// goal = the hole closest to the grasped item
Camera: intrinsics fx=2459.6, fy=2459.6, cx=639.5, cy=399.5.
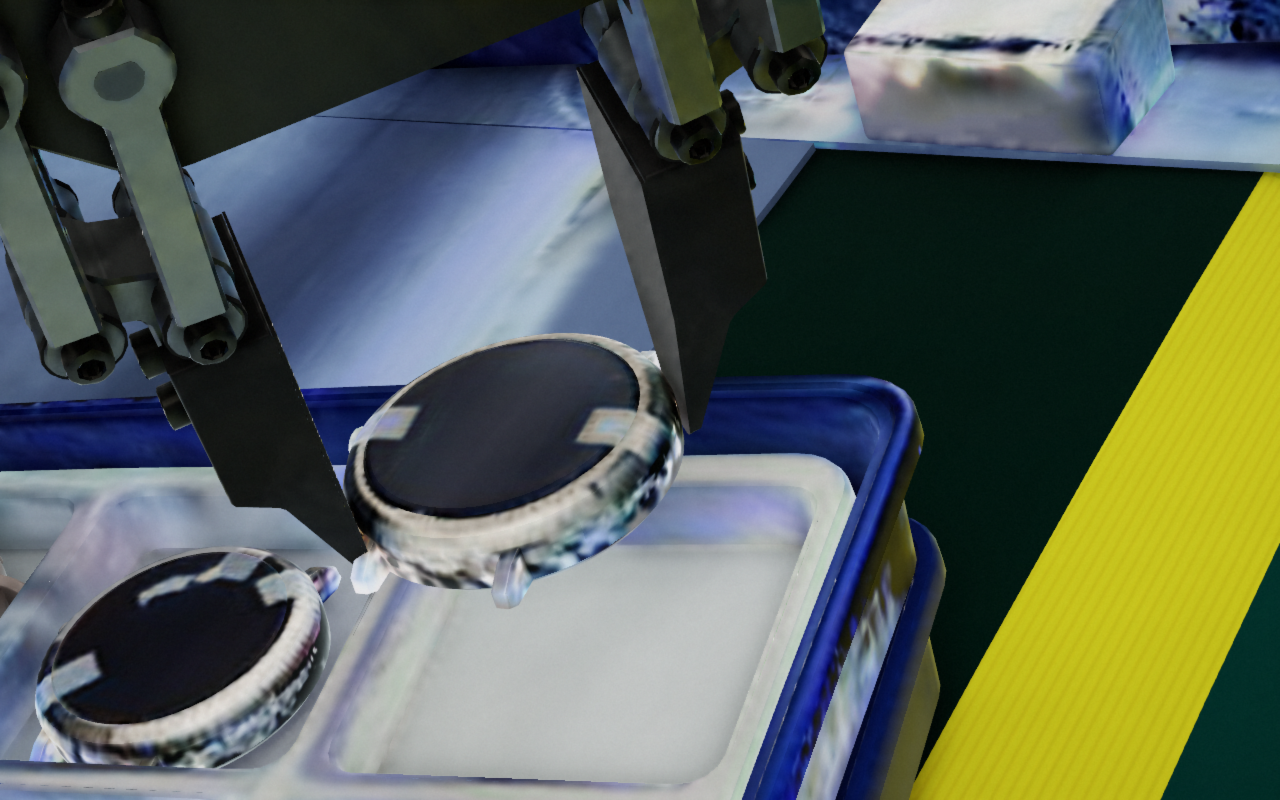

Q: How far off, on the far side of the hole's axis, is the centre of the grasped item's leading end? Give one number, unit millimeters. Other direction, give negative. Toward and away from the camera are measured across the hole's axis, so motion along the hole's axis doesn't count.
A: -2.4
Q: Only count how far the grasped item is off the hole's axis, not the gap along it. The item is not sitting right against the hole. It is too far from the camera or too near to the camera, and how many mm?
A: Too near to the camera, by 2.4 mm.
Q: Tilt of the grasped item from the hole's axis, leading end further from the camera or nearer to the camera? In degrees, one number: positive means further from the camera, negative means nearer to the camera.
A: 0
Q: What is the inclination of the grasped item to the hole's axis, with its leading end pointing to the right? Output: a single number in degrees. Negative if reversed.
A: -1
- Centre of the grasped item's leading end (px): (527, 494)
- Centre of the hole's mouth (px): (572, 624)
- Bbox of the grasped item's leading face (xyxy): [377, 399, 679, 598]
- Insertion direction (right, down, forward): [0.27, 0.78, 0.56]
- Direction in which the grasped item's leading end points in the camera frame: [0.26, 0.79, 0.56]
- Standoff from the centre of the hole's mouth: 25.4 mm
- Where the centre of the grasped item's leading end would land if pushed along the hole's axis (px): (581, 632)
